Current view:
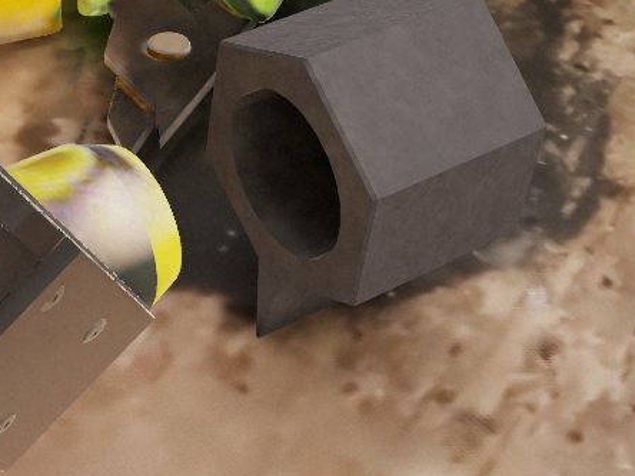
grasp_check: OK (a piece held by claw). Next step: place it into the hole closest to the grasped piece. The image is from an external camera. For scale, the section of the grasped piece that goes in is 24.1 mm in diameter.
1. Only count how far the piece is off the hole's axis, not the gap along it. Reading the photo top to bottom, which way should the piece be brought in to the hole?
Toward the bottom
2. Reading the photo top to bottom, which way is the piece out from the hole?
Toward the top
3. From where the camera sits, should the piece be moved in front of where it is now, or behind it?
behind
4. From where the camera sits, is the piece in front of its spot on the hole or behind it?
in front
